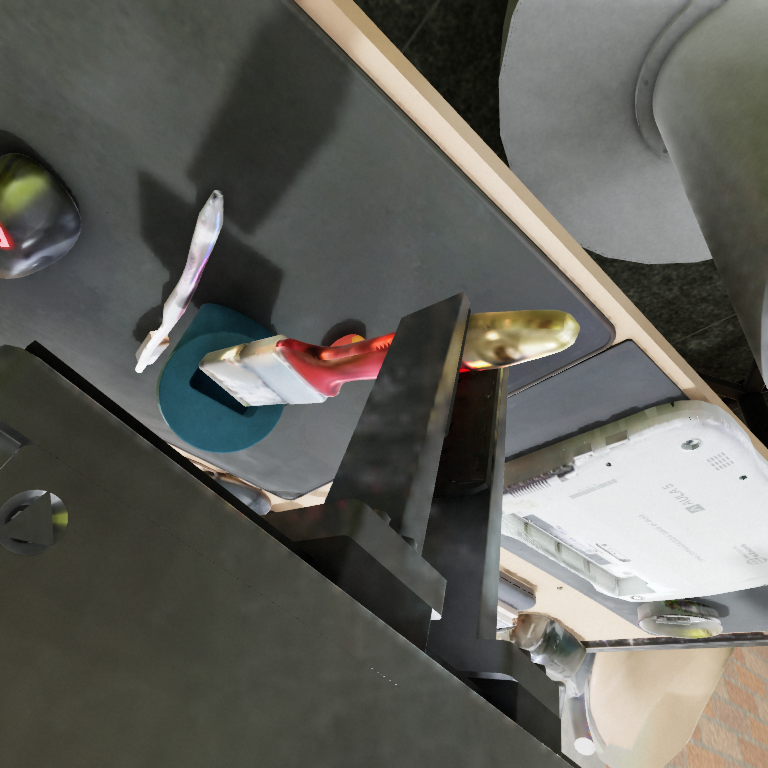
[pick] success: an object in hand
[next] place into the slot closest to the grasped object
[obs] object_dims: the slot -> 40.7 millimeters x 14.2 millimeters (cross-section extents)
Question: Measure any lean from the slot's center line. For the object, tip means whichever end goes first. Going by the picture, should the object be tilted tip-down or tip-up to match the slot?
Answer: tip-up
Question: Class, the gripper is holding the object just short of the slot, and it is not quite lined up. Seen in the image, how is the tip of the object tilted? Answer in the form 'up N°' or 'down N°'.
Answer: down 4°
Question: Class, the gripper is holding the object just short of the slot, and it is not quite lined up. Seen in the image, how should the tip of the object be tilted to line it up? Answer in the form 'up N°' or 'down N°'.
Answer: up 4°
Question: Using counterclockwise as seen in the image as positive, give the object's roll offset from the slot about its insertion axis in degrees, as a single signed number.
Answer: -8
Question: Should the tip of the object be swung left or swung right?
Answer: It should be swung right.
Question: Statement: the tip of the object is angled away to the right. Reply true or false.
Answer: false
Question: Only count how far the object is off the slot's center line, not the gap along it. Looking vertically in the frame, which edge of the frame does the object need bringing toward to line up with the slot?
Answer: The bottom edge
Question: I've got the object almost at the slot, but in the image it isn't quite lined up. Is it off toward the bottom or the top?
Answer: top
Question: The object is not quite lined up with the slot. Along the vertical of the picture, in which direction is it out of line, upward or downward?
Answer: Upward
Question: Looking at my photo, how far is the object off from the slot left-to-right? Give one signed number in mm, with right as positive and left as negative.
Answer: -1.4 mm
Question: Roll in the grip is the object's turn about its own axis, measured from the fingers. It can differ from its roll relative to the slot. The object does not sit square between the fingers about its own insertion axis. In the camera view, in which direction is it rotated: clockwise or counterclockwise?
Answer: Counterclockwise
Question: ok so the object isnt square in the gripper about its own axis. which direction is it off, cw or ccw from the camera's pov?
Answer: ccw
